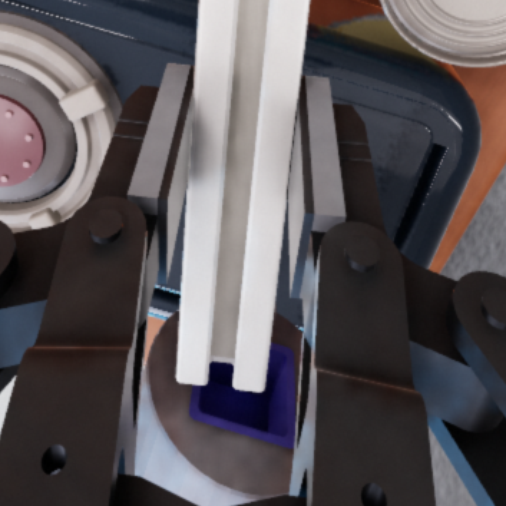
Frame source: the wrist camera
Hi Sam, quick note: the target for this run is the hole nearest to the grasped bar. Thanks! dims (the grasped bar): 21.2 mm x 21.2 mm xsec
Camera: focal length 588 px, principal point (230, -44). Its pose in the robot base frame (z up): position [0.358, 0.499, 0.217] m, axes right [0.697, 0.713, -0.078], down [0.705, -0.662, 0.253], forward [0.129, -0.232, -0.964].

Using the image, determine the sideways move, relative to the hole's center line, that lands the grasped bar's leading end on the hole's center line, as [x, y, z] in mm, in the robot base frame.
[7.5, 4.3, -1.6]
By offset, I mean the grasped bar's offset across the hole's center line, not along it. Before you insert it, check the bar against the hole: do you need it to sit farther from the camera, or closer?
Farther
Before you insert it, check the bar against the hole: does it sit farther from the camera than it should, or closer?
Closer
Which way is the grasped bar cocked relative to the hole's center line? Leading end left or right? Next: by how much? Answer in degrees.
11° right
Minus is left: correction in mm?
8 mm
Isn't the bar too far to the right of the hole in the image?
No
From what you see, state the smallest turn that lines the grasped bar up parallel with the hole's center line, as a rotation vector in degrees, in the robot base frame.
[-1, 0, -11]
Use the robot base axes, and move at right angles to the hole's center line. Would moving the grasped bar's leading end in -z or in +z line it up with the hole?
-z
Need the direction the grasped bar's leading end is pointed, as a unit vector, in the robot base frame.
[0.66, -0.75, -0.01]
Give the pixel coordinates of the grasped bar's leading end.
(223, 346)
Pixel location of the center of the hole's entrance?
(245, 380)
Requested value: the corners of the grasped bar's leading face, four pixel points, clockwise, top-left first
(187, 306), (265, 315), (265, 393), (174, 382)
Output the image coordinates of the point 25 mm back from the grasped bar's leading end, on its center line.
(230, 264)
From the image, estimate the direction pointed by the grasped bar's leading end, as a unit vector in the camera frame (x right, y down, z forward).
[-0.07, 0.96, 0.27]
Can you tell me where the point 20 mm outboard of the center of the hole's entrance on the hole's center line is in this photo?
(267, 321)
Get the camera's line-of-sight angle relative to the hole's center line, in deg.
41
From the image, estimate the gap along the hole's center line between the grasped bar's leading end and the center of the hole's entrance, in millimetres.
10
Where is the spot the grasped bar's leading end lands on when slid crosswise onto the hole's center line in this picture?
(256, 350)
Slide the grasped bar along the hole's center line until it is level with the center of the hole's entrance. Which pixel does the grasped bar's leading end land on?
(212, 377)
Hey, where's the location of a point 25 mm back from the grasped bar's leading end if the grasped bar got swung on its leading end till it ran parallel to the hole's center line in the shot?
(250, 268)
